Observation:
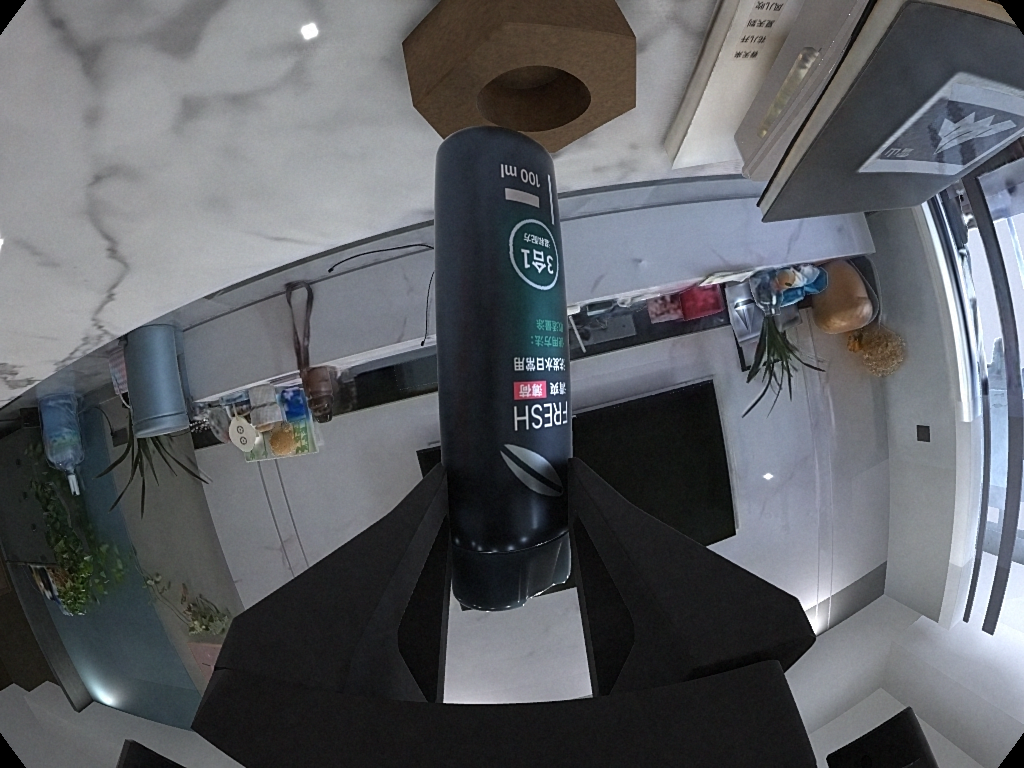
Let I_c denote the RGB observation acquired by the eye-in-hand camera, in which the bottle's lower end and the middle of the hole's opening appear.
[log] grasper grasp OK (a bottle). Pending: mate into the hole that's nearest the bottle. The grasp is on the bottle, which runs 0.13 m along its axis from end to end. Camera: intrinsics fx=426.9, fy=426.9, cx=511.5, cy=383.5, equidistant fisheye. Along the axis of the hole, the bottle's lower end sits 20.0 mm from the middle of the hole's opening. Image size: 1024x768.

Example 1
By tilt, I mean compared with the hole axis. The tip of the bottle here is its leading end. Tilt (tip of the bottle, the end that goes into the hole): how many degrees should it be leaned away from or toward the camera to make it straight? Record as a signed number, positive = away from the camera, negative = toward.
-2°
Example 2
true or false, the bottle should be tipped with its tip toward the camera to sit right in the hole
true
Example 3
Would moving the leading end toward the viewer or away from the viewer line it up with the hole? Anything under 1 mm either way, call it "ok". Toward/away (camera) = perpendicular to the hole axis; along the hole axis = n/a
away
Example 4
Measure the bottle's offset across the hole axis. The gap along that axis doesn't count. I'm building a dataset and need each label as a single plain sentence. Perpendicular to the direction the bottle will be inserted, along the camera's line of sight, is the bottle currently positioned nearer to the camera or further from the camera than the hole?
It is positioned nearer to the camera.
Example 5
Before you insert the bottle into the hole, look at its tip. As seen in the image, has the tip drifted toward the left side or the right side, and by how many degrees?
The right side, 10 degrees
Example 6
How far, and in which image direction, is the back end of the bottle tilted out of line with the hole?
10° to the left
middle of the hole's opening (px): (536, 102)
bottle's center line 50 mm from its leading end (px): (502, 308)
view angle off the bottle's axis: 58 degrees
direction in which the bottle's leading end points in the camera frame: [-0.04, -1.00, 0.00]
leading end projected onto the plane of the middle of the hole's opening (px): (482, 102)
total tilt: 11 degrees
